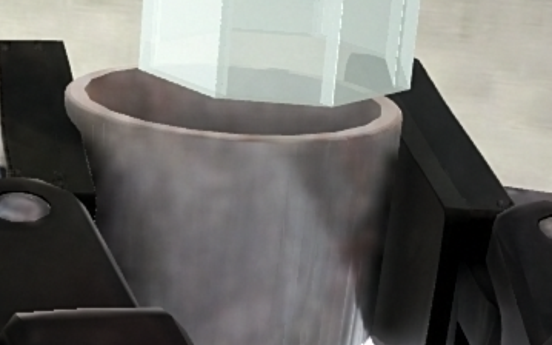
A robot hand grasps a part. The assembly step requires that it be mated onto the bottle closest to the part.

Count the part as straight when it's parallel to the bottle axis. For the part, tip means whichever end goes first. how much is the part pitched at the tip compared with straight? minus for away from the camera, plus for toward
-4°
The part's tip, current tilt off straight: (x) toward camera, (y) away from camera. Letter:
y
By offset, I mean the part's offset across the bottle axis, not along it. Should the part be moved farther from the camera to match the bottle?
Yes
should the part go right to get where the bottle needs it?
yes
